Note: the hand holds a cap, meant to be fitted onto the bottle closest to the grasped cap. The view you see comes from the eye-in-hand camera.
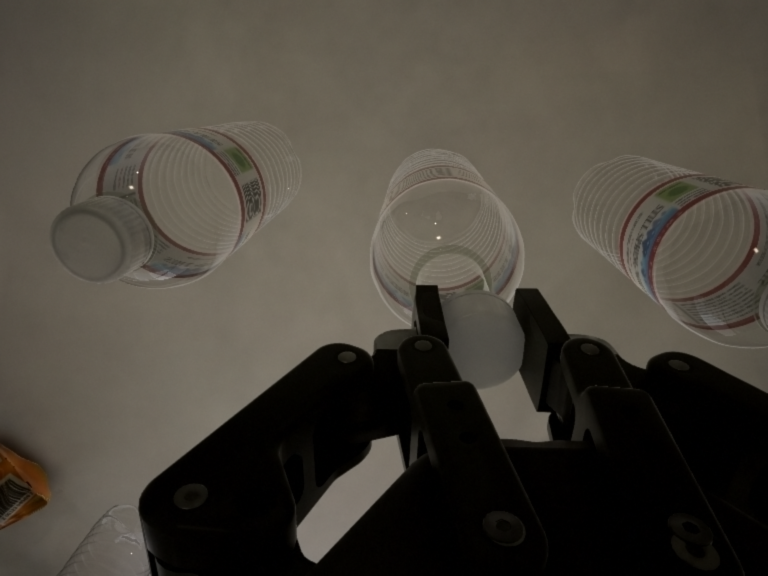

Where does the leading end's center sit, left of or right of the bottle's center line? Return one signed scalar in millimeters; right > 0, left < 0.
4.3
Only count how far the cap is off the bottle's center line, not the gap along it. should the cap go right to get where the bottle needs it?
no
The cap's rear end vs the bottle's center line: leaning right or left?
right
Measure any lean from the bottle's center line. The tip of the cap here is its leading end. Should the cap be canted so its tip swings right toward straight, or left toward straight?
Right
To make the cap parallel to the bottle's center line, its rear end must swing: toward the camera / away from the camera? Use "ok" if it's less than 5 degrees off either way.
ok
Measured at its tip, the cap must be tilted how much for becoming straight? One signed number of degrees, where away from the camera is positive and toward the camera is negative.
+3°
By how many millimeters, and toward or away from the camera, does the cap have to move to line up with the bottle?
8.6 mm toward the camera.
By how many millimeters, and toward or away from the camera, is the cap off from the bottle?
8.6 mm away from the camera.
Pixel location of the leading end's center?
(472, 329)
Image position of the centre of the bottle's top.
(450, 286)
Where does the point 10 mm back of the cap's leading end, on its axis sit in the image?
(478, 344)
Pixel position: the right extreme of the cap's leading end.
(516, 319)
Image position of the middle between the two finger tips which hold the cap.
(472, 312)
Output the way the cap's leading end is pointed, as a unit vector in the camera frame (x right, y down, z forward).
[0.00, -0.39, 0.92]
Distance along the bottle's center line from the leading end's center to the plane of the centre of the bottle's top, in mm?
20.5 mm
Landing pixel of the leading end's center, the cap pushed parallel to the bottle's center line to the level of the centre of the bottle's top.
(467, 305)
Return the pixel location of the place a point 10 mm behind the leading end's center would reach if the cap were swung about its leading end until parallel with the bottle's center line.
(476, 343)
